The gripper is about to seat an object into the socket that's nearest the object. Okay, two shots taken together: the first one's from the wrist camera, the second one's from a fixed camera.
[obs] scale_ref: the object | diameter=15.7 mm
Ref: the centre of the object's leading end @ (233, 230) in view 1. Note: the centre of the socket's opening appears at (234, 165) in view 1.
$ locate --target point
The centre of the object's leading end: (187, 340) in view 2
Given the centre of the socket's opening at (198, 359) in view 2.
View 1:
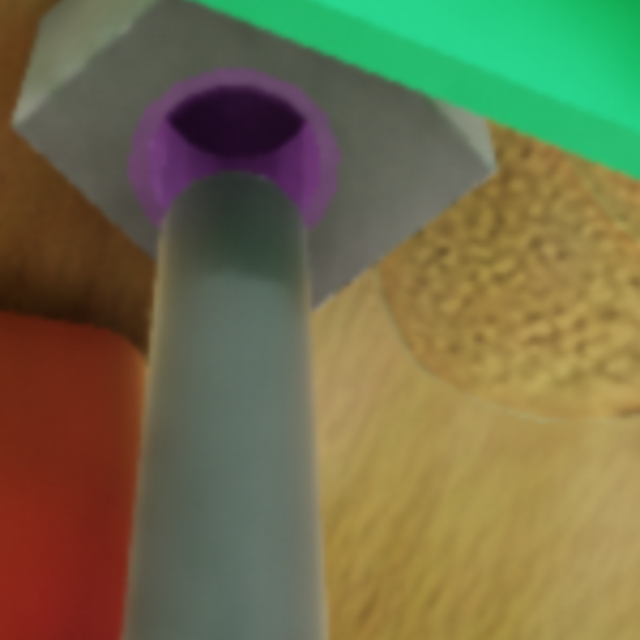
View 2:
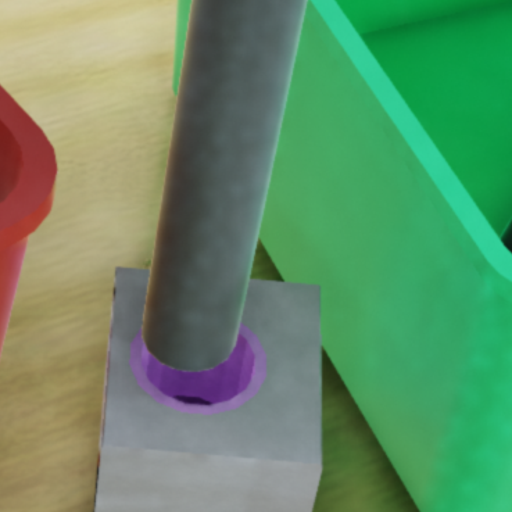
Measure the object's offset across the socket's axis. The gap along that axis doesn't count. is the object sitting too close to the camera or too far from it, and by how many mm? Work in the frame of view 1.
too far from the camera, 3.8 mm

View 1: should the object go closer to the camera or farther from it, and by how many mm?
closer to the camera, 3.8 mm

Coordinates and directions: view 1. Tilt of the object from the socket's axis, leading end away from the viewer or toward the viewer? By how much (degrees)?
Away, 1°

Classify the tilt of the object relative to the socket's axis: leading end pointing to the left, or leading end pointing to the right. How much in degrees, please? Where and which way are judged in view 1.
0°

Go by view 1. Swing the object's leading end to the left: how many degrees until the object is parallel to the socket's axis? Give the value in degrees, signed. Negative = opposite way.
0

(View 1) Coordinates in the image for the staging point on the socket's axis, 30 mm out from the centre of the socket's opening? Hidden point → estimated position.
(228, 300)

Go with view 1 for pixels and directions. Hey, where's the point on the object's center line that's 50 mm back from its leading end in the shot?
(227, 491)

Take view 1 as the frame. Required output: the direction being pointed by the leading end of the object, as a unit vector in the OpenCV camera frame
[0.04, -0.46, 0.89]

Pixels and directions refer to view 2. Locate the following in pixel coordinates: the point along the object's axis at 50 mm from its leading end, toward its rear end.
(227, 120)

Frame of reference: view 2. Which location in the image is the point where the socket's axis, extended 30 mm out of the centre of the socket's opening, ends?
(216, 239)

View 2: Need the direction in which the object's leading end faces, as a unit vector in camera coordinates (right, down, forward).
[-0.10, 0.65, 0.75]

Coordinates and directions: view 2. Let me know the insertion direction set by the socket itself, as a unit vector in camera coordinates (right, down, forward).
[-0.08, 0.64, 0.76]

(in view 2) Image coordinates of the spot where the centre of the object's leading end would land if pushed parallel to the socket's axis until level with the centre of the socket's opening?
(183, 371)

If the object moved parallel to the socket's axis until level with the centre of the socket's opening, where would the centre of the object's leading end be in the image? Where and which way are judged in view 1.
(235, 196)
